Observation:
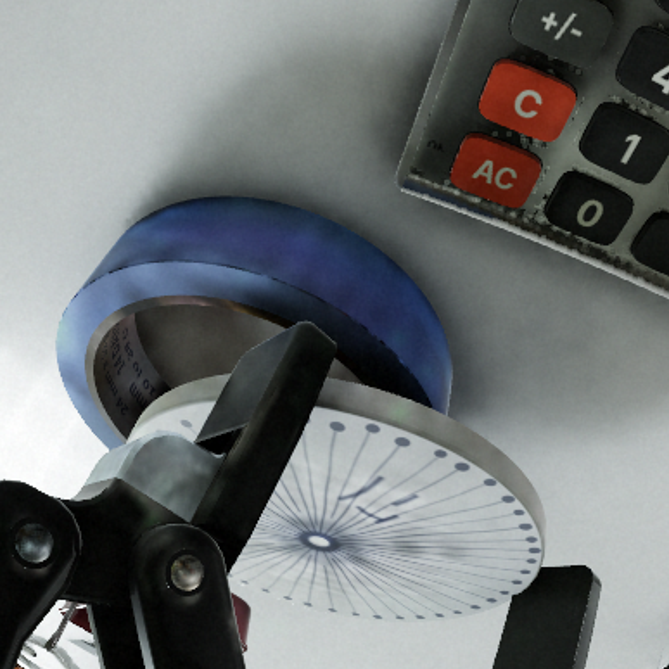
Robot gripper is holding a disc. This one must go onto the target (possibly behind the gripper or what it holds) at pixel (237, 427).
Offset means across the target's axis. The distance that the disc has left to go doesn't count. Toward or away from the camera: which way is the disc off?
Away from the camera

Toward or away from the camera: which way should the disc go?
Toward the camera

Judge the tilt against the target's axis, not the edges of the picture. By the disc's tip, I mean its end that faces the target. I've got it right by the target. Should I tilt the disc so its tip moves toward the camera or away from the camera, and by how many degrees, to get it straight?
Tip away from the camera, 2.1°

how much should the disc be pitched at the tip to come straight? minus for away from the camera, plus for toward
-2.1°

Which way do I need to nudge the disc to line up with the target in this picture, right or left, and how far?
Left, 27.9 mm
